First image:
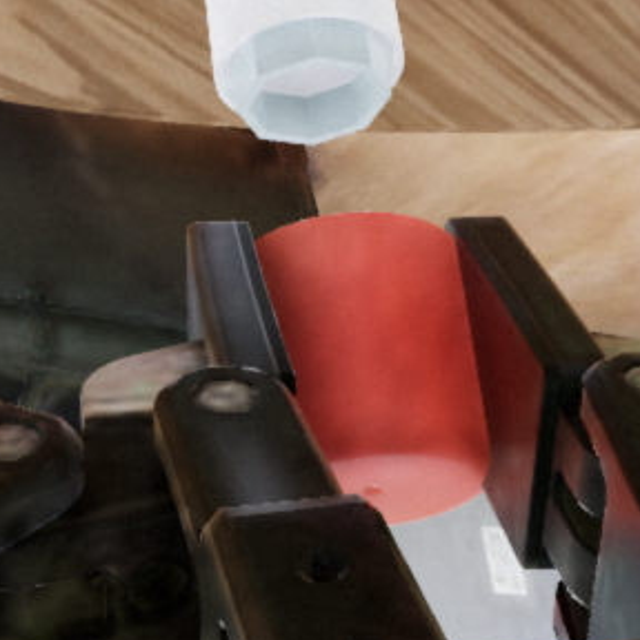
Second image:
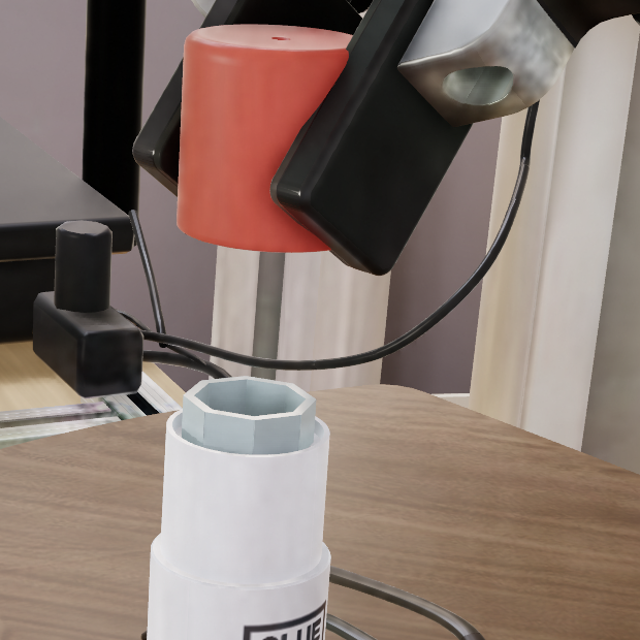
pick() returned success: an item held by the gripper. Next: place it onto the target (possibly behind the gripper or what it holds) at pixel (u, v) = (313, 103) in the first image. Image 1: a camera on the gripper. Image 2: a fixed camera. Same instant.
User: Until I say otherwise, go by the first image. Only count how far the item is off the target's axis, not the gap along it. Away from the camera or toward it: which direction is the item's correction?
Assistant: Away from the camera.
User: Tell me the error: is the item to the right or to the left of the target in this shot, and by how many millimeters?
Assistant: To the right, 1 millimeter
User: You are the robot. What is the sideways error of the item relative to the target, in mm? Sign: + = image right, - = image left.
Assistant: +1 mm
